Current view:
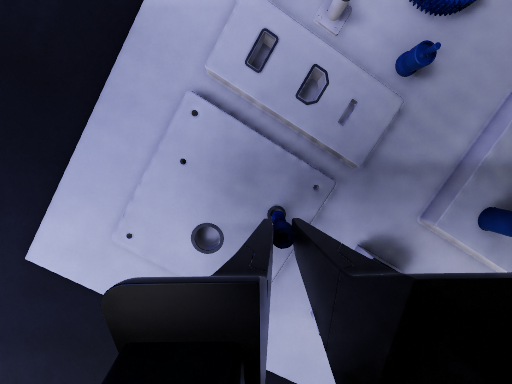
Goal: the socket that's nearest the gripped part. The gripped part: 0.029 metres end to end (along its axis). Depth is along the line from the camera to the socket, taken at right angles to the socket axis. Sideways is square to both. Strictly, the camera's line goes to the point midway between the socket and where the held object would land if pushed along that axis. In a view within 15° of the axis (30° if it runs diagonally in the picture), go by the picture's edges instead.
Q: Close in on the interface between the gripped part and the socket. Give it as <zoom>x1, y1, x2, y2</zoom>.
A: <zoom>220, 180, 320, 280</zoom>
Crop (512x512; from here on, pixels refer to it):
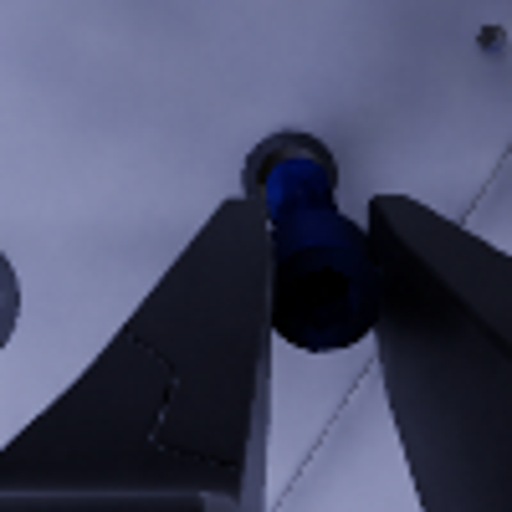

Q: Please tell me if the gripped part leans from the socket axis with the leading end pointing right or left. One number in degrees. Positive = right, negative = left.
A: 6.5

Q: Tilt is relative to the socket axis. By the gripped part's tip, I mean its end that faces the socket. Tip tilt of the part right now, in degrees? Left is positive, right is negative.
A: -6.5°

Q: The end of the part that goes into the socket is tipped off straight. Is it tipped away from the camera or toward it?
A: toward

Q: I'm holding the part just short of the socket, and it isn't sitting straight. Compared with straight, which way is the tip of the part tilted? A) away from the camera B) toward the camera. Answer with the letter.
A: B
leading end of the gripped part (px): (297, 184)
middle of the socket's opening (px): (290, 178)
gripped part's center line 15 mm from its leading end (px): (309, 237)
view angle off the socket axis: 18.1°
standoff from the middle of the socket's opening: 2.9 mm
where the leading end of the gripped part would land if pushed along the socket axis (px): (293, 177)
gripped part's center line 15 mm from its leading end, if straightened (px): (317, 221)
